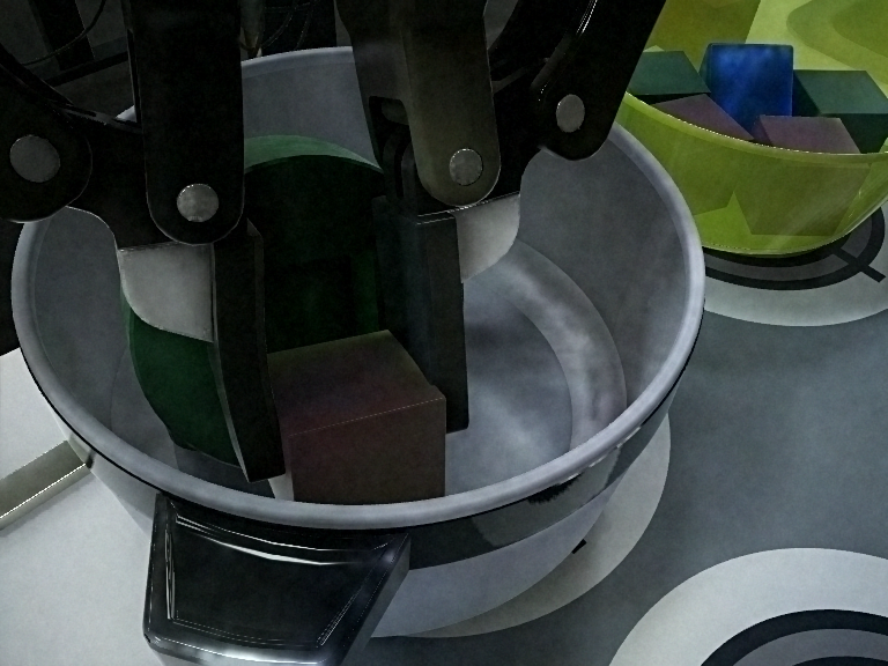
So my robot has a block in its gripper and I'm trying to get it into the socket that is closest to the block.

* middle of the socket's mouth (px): x=312, y=327
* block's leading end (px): x=326, y=401
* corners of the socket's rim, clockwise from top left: x=231, y=275, x=372, y=249, x=382, y=371, x=253, y=403
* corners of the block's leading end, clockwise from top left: x=250, y=356, x=389, y=328, x=392, y=441, x=265, y=474
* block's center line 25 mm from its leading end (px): x=373, y=482
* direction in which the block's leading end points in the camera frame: [-0.42, -0.43, 0.80]
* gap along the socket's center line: 8.0 mm
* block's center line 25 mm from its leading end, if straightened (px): x=373, y=474
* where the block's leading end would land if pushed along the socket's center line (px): x=314, y=383

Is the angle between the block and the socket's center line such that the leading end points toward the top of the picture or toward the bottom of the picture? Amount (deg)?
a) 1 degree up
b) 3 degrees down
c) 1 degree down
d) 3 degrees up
d

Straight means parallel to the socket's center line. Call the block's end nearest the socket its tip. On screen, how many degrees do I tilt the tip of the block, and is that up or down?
3°, down

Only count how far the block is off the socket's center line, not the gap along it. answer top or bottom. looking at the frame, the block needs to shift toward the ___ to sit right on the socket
top

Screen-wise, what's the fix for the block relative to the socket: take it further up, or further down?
Take it further up on the screen.

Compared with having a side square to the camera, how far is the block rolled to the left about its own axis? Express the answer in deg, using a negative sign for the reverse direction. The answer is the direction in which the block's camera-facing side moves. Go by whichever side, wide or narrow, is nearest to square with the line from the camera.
-21
